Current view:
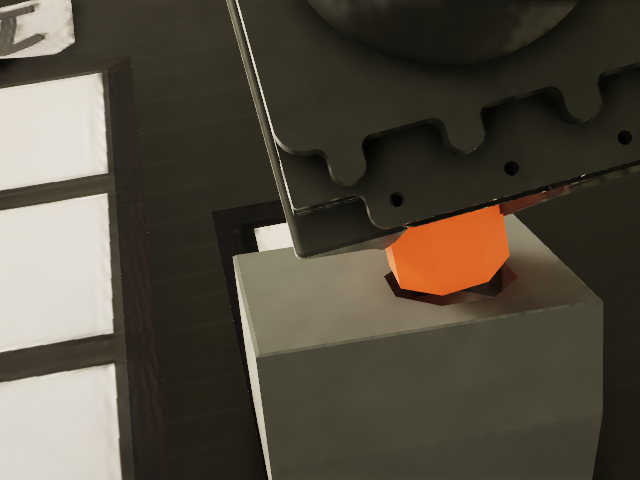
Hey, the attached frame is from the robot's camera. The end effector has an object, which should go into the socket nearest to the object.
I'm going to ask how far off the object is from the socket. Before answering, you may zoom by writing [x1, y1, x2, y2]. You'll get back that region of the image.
[280, 120, 550, 390]
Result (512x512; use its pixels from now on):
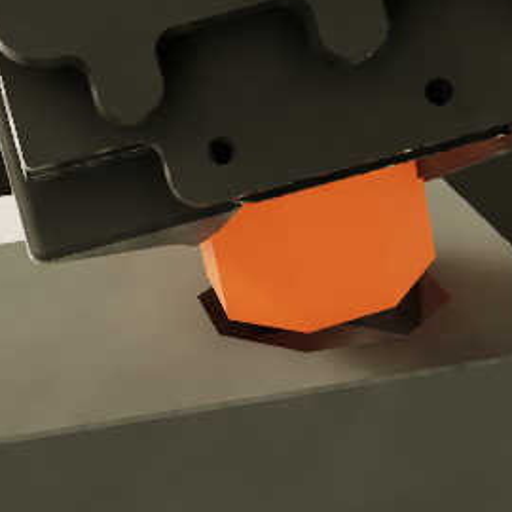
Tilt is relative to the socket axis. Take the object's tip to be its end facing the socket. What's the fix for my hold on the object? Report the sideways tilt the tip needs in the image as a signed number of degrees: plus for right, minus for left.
-7°
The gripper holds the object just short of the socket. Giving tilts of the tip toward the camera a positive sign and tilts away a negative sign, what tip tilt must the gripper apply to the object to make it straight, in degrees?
+8°
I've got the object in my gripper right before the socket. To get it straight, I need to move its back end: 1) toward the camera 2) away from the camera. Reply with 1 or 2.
2
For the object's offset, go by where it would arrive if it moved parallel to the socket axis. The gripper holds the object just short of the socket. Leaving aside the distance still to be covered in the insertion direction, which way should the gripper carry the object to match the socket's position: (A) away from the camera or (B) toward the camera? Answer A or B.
B
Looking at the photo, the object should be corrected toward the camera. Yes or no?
Yes
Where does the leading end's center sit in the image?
[319, 268]
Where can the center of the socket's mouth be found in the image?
[322, 297]
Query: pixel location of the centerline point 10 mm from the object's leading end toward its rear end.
[307, 206]
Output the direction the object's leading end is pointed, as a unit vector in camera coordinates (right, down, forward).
[0.23, 0.85, 0.48]
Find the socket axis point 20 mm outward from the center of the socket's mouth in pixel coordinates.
[314, 160]
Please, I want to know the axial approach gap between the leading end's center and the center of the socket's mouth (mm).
4 mm
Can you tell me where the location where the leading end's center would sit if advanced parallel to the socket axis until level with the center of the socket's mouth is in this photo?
[321, 293]
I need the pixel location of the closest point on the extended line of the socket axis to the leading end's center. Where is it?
[320, 272]
